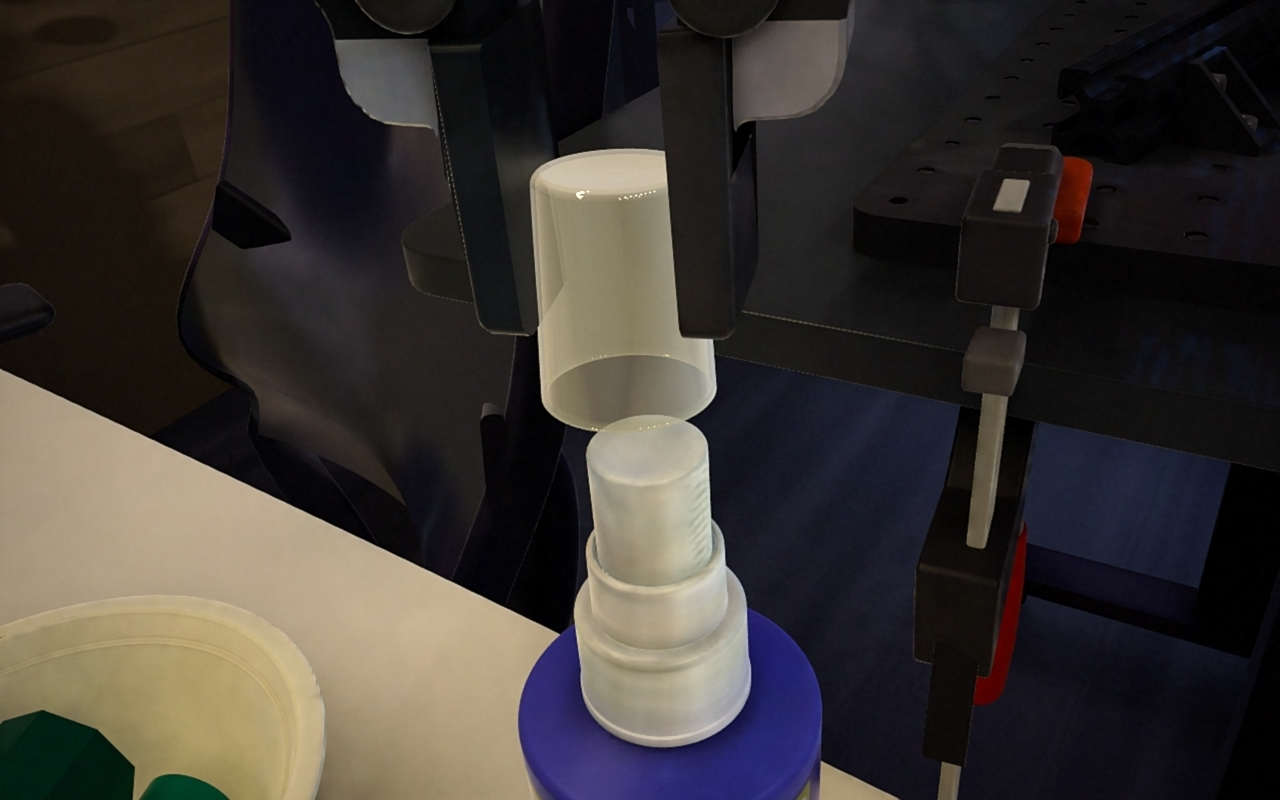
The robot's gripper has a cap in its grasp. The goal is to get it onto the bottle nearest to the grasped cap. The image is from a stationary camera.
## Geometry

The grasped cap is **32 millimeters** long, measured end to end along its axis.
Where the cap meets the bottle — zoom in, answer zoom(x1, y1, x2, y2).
zoom(430, 30, 970, 570)
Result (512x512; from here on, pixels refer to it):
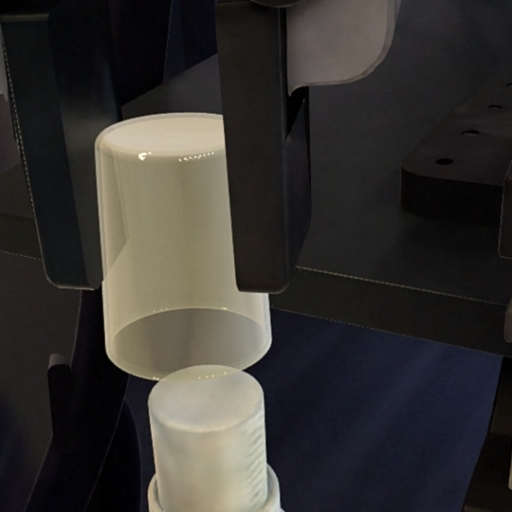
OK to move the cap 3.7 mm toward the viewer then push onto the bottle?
No. Tilt the cap's rear end 4.7° toward the viewer, pivoting on its lower end. Then make that move, and push it straight on.
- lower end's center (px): (188, 341)
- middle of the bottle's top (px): (205, 394)
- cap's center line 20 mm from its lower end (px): (180, 213)
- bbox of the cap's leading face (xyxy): [106, 306, 271, 382]
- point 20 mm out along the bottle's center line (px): (194, 275)
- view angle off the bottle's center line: 55.2°
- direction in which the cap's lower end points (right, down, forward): [0.05, 0.88, 0.46]
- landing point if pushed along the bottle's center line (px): (192, 381)
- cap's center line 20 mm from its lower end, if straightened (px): (176, 218)
